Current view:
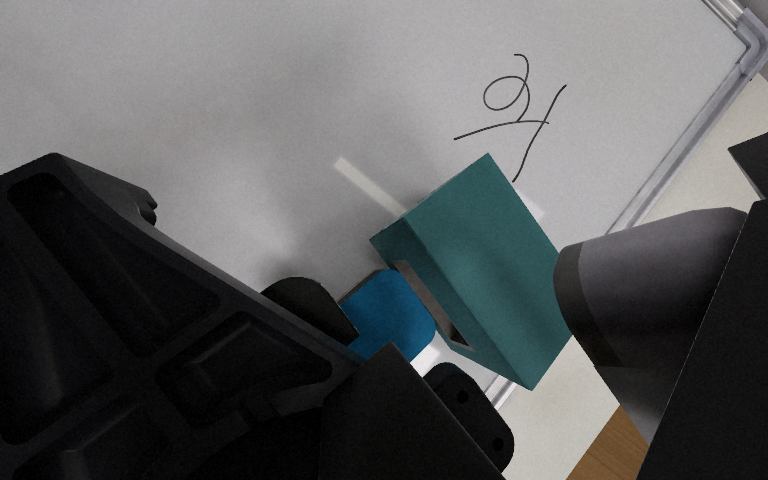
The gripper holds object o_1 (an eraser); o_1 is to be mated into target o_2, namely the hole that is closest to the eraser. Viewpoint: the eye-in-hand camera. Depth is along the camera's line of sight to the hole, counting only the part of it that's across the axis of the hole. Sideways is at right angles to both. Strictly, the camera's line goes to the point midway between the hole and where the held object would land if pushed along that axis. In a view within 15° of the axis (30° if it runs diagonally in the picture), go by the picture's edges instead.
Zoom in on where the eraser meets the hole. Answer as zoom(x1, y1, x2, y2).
zoom(310, 210, 520, 420)
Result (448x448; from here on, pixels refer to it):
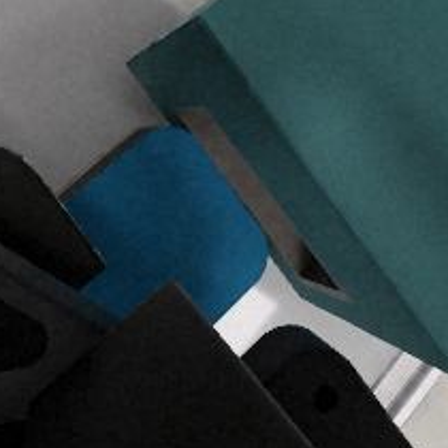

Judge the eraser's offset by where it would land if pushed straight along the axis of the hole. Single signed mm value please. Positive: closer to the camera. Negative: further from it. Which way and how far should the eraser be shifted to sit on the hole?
14

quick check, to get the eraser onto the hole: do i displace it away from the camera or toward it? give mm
toward the camera, 14 mm

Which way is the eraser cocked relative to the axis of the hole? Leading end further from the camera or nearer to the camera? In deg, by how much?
further, 1 deg

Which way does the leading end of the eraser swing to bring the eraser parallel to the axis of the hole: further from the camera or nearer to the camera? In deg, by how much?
nearer, 1 deg

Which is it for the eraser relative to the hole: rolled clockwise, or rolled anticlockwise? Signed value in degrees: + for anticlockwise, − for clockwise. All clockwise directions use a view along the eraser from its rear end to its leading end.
0

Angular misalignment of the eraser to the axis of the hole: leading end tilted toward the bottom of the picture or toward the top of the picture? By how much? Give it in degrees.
down, 1 deg

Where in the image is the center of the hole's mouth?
(257, 201)

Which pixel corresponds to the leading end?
(218, 181)

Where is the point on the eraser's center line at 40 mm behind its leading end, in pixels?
(106, 281)

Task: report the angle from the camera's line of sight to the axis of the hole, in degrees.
73 deg

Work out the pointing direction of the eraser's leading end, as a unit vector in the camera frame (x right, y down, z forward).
[0.76, -0.56, 0.33]

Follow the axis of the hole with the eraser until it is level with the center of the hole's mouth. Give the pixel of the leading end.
(218, 181)

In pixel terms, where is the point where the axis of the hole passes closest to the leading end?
(257, 201)

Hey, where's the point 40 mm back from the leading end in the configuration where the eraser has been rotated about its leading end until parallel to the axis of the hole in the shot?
(107, 283)
